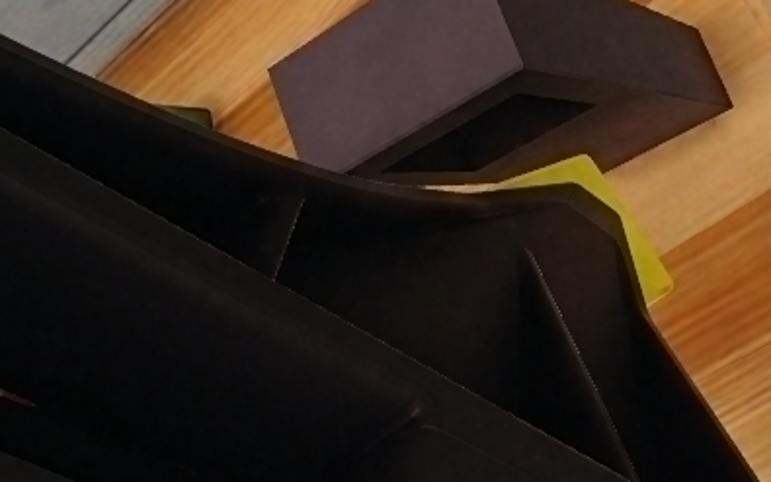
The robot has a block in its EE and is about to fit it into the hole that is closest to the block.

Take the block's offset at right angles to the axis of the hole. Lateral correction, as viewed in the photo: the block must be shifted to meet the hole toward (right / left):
Right
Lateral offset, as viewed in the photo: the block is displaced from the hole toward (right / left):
Left
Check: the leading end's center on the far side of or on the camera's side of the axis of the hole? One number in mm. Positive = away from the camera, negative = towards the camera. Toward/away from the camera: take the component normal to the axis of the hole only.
-0.1
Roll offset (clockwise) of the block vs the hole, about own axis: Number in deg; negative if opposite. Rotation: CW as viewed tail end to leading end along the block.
-13
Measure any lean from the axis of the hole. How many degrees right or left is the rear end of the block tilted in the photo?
10° right.
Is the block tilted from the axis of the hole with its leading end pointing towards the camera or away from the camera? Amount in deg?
away, 3°
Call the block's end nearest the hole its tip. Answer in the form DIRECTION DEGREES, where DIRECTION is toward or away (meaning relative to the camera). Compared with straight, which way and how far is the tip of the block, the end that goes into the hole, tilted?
away 3
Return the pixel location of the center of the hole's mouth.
[493, 136]
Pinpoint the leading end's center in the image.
[492, 208]
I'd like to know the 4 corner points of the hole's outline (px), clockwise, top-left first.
[377, 172], [516, 93], [598, 104], [475, 171]
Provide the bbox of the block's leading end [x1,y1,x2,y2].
[392, 150, 588, 268]
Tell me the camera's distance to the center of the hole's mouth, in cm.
16.7 cm
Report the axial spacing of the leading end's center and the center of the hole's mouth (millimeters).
12.2 mm
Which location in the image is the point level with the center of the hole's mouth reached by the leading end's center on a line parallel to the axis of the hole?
[468, 146]
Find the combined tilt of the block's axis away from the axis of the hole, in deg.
10°
